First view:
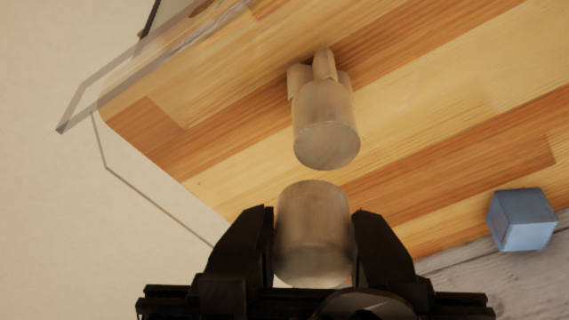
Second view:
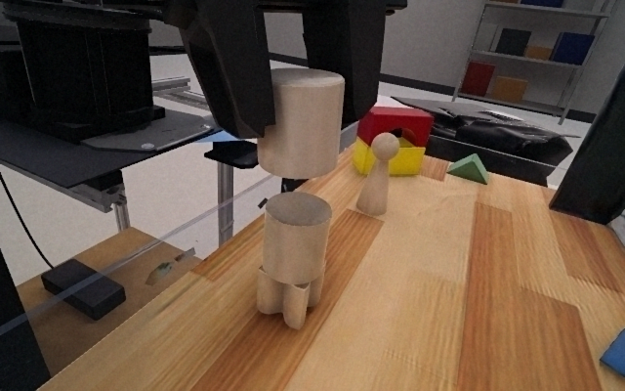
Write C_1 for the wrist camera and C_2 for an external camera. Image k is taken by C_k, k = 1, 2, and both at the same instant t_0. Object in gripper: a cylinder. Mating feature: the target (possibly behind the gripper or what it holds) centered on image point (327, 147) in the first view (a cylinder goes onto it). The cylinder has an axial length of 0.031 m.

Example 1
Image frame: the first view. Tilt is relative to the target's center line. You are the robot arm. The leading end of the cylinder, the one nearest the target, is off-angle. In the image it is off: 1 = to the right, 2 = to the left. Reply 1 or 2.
1
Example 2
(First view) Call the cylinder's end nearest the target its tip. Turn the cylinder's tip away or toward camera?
toward
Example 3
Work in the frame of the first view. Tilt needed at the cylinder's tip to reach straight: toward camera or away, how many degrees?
Toward, 2°
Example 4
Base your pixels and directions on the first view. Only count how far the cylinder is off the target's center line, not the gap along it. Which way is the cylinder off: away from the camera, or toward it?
away
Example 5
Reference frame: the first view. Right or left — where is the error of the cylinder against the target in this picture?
Left
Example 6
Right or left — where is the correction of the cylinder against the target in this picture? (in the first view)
Right
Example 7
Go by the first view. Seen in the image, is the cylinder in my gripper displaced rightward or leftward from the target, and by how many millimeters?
Leftward, 8.0 mm
